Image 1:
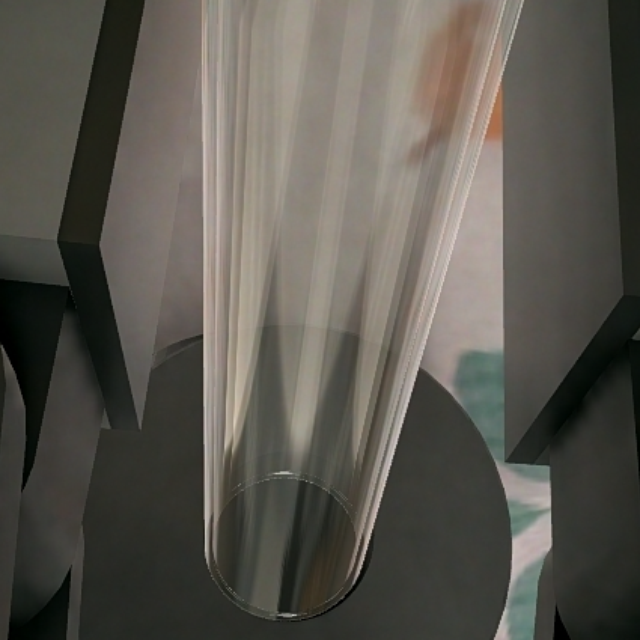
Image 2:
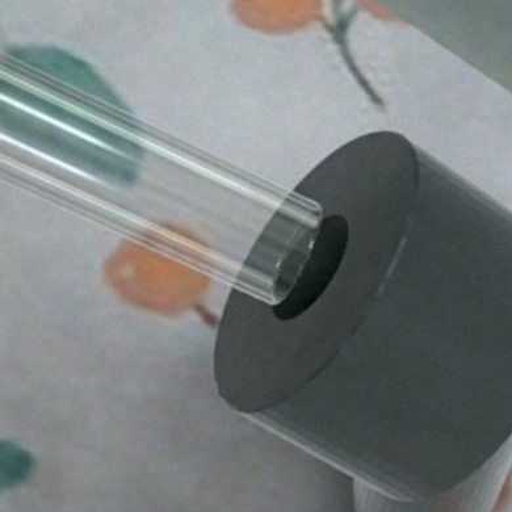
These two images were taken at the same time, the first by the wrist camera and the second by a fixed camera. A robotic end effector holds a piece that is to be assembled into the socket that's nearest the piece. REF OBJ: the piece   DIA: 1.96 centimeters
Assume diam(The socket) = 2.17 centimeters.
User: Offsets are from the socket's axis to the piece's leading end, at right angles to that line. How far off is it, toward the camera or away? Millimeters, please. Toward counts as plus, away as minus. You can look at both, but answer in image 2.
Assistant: +2.0 mm

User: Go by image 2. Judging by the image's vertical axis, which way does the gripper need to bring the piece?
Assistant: Down

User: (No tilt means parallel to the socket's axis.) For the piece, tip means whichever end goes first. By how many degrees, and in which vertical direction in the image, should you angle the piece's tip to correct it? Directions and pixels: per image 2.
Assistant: 7° down

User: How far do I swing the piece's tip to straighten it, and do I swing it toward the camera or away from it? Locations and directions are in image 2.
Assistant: 11°, away from the camera

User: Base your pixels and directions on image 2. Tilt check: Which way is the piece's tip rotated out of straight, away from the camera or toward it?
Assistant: The tip is rotated 11° toward the camera.

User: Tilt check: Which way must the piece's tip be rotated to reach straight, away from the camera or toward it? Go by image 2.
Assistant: The tip must be rotated 11° away from the camera.
